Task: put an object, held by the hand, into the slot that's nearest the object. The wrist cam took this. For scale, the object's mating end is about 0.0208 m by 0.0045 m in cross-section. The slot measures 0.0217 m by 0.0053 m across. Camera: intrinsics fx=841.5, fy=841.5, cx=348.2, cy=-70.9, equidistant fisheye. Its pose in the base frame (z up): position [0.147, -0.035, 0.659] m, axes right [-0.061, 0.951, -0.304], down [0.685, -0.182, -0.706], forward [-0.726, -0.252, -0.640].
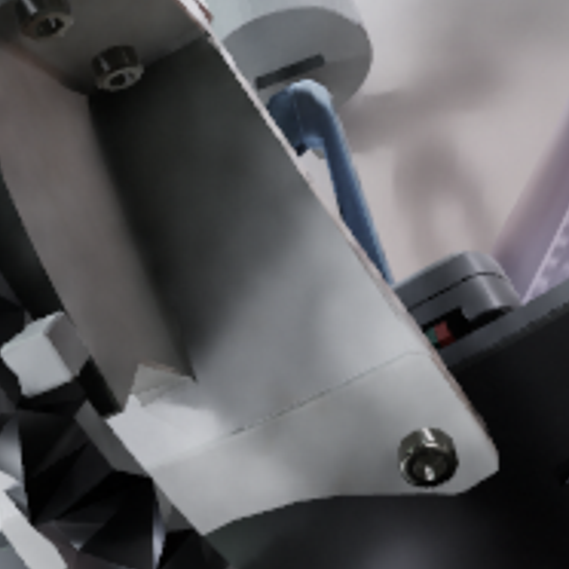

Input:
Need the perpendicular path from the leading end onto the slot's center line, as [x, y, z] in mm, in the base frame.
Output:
[-0.4, 1.1, 2.9]
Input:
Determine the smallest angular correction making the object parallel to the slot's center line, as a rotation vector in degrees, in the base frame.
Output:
[0, 0, 0]
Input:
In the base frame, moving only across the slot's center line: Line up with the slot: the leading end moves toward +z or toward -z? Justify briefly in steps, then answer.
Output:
Move to the right ≈ 0.6 mm, along [-0.31, 0.93, -0.19]
Move further from the camera ≈ -3.1 mm, along [0.06, -0.18, -0.98]
z: 0.6 × -0.19 + -3.1 × -0.98 = 2.9 mm
Final answer: +z
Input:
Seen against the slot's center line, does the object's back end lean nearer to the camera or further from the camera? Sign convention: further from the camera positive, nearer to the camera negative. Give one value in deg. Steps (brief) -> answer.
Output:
Leading end at [291, 89]
20 mm back along its center line: [305, 143]
If it were straight, that would be at [306, 143]
The difference has a component of 0.2 px nearer to the camera
At about 2.26 px/mm, that's 0.2 / 2.26 = 0.1 mm
Its back end leans asin(0.1 / 20) = 0° that way
Final answer: 0
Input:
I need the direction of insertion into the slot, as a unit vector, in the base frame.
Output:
[-0.95, -0.32, 0.00]
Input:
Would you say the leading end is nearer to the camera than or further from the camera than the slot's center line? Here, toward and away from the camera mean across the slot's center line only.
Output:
Further
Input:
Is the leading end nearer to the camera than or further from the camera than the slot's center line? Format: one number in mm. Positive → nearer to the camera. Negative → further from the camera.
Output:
-3.1
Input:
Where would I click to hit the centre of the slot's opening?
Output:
[288, 72]
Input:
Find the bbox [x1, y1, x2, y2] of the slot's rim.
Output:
[250, 52, 327, 91]
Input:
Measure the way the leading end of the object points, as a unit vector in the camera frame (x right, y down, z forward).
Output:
[-0.24, -0.59, 0.77]
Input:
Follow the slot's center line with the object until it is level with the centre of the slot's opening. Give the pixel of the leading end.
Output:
[288, 79]
